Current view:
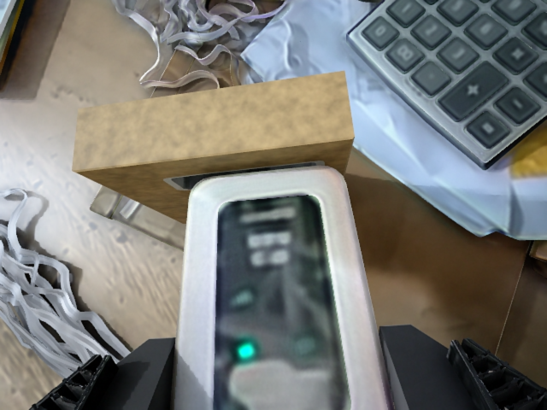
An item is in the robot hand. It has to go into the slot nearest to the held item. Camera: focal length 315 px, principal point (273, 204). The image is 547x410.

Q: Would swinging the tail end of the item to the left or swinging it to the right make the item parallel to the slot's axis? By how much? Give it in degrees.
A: 1° right
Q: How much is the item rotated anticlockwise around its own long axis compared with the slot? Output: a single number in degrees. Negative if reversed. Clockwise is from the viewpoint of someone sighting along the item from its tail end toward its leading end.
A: -2
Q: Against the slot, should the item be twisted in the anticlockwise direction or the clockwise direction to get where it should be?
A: anticlockwise
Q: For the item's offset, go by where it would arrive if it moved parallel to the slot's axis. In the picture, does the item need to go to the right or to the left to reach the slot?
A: It needs to go to the left.
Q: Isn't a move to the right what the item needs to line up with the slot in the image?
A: No
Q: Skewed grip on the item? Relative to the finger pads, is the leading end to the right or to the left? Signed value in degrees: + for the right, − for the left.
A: -1
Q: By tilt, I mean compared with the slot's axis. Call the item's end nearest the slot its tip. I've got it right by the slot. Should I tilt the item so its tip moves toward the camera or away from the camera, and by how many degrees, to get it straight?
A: Tip toward the camera, 13°
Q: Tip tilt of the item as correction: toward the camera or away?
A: As correction, the tip should be tilted 13° toward the camera.
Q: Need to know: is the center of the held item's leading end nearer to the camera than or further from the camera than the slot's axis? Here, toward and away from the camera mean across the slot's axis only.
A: nearer
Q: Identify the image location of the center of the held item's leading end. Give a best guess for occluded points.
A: (266, 178)
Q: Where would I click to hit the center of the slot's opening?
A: (245, 176)
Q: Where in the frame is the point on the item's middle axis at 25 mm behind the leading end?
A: (269, 234)
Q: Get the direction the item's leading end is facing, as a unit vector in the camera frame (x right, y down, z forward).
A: [-0.06, -0.88, 0.48]
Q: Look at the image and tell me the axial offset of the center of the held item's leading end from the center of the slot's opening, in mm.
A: 3.9
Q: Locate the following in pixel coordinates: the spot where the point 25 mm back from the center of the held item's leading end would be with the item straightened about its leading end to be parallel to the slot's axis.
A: (270, 238)
